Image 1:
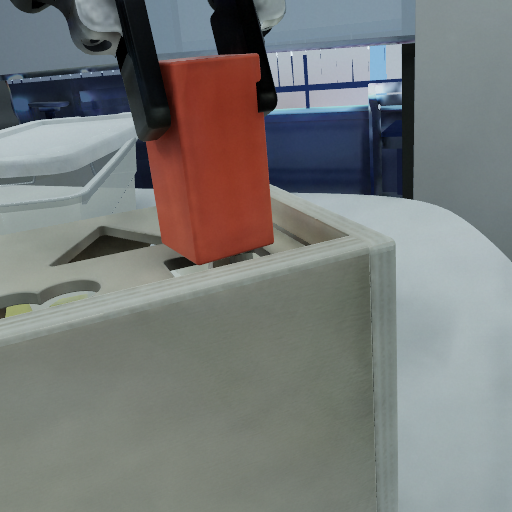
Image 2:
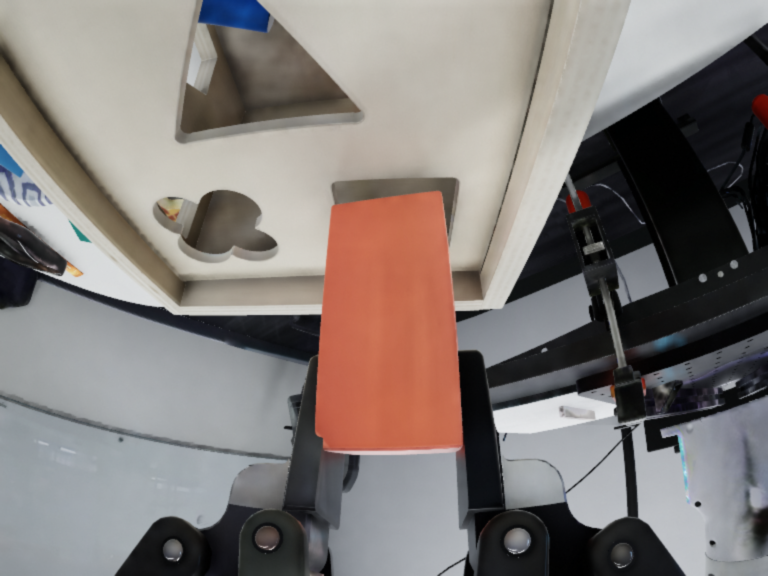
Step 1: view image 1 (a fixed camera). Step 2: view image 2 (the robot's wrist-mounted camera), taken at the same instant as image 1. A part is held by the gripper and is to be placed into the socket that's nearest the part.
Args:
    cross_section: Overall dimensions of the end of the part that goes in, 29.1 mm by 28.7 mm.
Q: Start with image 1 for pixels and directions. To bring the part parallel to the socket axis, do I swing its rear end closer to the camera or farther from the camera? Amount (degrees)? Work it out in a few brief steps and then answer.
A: If it were straight, the part would be seen about 71° from end-on
It's seen about 71° from end-on
Its rear end leans 71 - 71 = 0°
Final answer: 0 degrees
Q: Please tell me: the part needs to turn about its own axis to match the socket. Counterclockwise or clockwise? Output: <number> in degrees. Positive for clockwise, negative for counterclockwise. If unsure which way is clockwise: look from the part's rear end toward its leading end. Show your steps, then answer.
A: Across its leading end, its midline runs from (178, 254) to (252, 234)
Matched to the socket, that would run from (176, 253) to (255, 235)
So it's rolled about 9° counterclockwise
Final answer: +9
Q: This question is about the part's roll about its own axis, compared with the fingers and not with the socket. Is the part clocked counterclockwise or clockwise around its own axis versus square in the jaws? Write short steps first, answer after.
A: Across its leading end, its midline runs from (178, 254) to (252, 234)
Square in the fingers, that would run from (176, 253) to (254, 235)
So it's rolled about 7° counterclockwise
Final answer: Counterclockwise
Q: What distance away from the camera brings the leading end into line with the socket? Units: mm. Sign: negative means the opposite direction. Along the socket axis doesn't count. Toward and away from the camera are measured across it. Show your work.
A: Image 1: leading end at (216, 244), socket at (224, 265)
Image 2: leading end at (395, 228), socket at (396, 219)
Let g be the gap along the axis, d the offset away from image 1's camera, and s the offset to the right in image 1
s ≈ -1.7 mm
In image 1 it looks 7.4 mm out along the axis: 0.93 g + 0.36 d = 7.4
In image 2 it looks 2.5 mm out along the axis: 0.79 g - 0.59 d + 0.17 s = 2.5
Solving: g = 6.4 mm, d = 3.9 mm
Final answer: -3.9
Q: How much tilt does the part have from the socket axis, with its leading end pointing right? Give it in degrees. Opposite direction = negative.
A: -1
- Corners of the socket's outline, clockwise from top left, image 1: (162, 261), (252, 240), (293, 269), (190, 295)
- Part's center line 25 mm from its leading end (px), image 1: (208, 172)
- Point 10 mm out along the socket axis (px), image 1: (221, 237)
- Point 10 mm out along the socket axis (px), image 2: (397, 246)
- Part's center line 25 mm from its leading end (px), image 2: (397, 309)
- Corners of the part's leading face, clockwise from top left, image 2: (330, 203), (441, 187), (449, 249), (359, 259)
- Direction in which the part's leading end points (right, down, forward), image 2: [-0.01, -0.89, 0.45]
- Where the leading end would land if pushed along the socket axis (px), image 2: (394, 210)
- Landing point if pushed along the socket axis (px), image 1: (219, 261)
